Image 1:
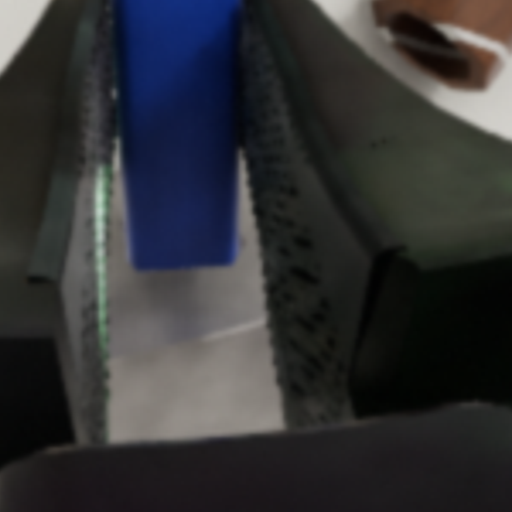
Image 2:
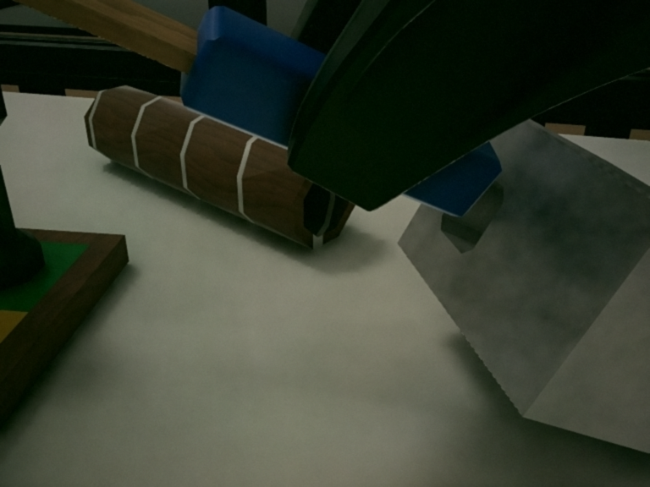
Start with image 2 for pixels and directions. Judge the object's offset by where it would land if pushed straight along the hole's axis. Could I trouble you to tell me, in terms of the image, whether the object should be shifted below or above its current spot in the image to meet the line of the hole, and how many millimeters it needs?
Below, 7.0 mm
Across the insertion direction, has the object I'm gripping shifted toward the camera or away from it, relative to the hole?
It has shifted toward the camera.
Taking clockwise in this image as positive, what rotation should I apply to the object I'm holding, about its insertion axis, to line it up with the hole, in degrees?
-16°
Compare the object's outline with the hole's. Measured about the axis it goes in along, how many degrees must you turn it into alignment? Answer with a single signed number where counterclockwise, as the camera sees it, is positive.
+16 degrees
